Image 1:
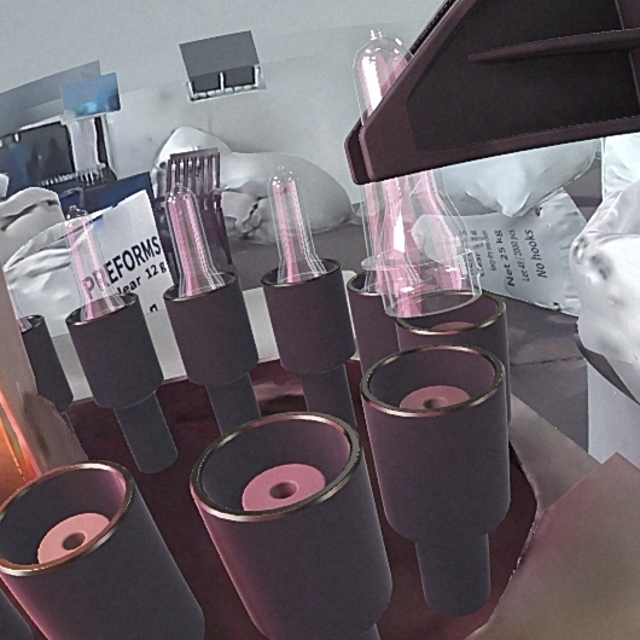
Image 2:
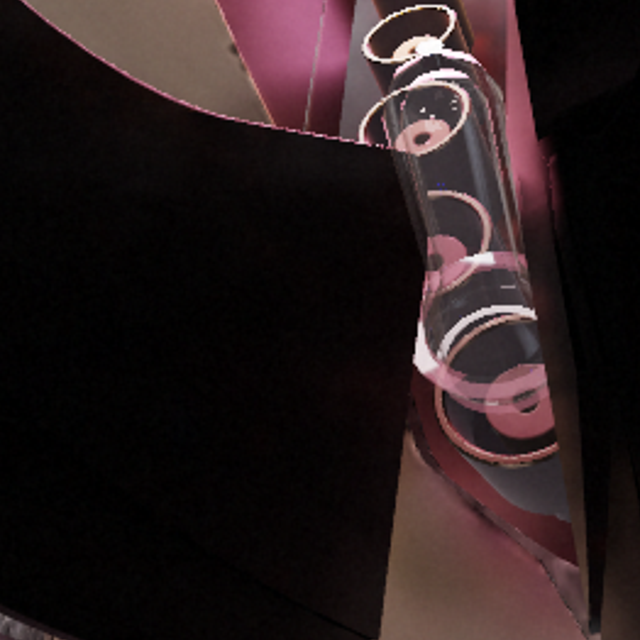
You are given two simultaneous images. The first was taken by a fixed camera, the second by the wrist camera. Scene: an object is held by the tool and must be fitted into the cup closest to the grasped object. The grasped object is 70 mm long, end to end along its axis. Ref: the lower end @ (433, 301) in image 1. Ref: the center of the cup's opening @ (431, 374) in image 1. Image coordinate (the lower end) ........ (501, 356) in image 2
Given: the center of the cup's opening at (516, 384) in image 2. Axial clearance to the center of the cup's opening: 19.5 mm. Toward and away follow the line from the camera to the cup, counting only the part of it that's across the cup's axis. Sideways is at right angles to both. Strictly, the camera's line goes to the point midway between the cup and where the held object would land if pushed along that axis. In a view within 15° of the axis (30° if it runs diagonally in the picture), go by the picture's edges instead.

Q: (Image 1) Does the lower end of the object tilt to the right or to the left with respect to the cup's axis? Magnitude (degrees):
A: right, 4 degrees
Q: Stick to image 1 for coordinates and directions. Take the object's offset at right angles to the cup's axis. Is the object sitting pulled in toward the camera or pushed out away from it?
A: Pushed out away from the camera, 2.4 mm.
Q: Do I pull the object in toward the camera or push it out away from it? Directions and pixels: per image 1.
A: Pull it in toward the camera, 2.4 mm.
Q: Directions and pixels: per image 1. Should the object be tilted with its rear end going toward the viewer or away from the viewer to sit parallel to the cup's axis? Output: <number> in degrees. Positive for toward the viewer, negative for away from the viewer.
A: 7
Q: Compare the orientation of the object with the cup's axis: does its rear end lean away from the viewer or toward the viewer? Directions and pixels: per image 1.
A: away
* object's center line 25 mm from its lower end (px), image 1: (413, 205)
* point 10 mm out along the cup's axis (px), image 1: (427, 340)
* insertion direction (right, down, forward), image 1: [0.14, 0.90, 0.41]
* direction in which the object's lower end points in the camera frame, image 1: [0.20, 0.93, 0.30]
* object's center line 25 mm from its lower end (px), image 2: (482, 280)
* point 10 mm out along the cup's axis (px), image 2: (505, 364)
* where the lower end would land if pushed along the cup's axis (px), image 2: (524, 396)
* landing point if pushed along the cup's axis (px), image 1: (441, 368)
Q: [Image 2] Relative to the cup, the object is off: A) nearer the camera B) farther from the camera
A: A
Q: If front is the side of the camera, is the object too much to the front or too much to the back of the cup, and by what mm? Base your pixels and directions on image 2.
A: Too much to the front, 3.6 mm.
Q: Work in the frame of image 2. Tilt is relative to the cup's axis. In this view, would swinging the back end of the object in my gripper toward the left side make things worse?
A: No
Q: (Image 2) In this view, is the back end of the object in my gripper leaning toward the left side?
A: No
